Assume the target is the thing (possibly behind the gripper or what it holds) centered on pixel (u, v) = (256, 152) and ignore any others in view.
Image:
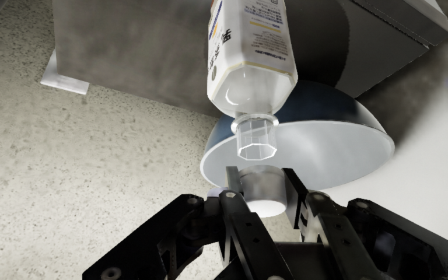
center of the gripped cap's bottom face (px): [259, 177]
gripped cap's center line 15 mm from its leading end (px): [261, 198]
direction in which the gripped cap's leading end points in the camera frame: [0.00, -0.80, 0.60]
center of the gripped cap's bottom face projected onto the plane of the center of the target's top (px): [257, 155]
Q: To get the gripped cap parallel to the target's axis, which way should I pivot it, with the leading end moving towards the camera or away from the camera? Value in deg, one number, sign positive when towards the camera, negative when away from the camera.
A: 8.1
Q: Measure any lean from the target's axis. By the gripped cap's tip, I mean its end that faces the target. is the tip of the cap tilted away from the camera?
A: yes
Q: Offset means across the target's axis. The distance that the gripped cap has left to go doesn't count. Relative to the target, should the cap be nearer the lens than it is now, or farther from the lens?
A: Nearer
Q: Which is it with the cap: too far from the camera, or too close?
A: Too far from the camera, 4.1 mm.
